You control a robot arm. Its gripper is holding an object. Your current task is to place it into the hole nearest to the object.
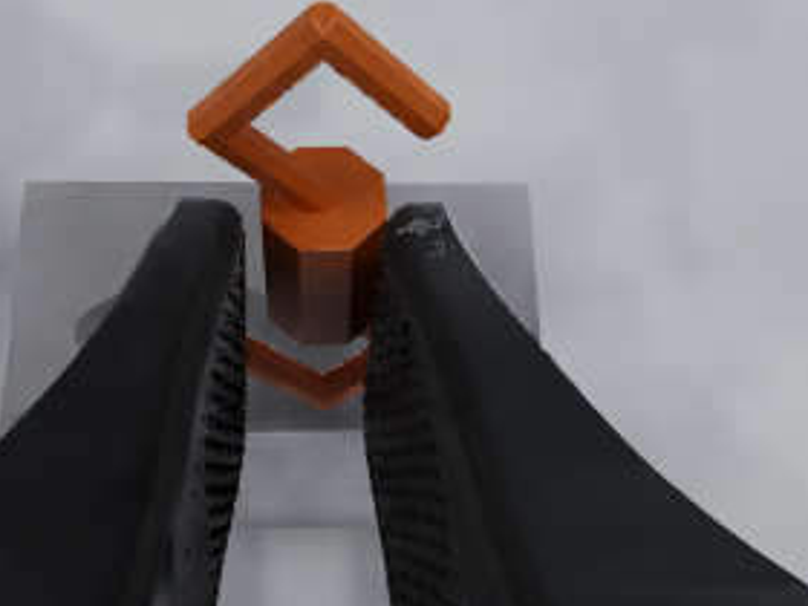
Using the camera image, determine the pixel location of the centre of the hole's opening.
[189, 331]
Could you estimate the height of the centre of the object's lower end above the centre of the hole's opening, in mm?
2.4
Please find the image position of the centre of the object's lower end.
[323, 399]
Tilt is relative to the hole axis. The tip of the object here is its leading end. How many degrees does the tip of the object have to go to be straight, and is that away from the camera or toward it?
3°, away from the camera
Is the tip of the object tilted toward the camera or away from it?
toward
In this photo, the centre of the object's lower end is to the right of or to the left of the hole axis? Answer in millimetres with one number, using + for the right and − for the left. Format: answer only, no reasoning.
+14.5
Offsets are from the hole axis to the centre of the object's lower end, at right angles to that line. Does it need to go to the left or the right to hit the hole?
left
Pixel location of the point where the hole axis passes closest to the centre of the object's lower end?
[187, 322]
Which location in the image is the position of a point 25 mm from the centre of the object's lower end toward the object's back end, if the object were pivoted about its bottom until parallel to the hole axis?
[323, 303]
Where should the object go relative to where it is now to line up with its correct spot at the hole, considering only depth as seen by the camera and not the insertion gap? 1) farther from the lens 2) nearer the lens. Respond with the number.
1
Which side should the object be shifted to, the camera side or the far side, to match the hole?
The far side, 11.8 mm.
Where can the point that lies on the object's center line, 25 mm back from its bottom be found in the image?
[323, 290]
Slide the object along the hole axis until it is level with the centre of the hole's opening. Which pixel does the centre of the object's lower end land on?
[323, 407]
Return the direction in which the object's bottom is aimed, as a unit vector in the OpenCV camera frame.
[-0.07, 0.50, 0.86]
